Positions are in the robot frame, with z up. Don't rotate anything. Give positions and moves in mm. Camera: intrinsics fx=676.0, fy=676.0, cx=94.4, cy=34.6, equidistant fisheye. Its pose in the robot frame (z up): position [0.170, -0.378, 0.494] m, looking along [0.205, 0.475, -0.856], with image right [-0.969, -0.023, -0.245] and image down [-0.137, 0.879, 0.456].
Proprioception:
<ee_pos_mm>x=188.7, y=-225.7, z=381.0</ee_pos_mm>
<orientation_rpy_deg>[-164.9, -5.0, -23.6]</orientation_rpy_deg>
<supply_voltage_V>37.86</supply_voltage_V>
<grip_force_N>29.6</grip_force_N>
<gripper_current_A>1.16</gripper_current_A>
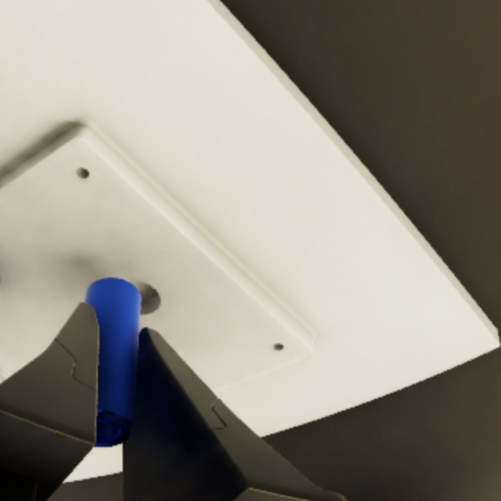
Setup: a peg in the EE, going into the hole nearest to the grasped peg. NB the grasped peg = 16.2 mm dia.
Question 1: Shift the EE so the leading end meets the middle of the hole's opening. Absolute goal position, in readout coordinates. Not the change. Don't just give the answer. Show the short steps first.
Now at x=188.7, y=-225.7, z=381.0
Move by x=-4.4, y=12.7, z=-11.5
x: 188.7 - 4.4 = 184.3
y: -225.7 + 12.7 = -213.0
z: 381.0 - 11.5 = 369.5
Final answer: x=184.3, y=-213.0, z=369.5
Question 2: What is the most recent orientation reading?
[-164.9, -5.0, -23.6]
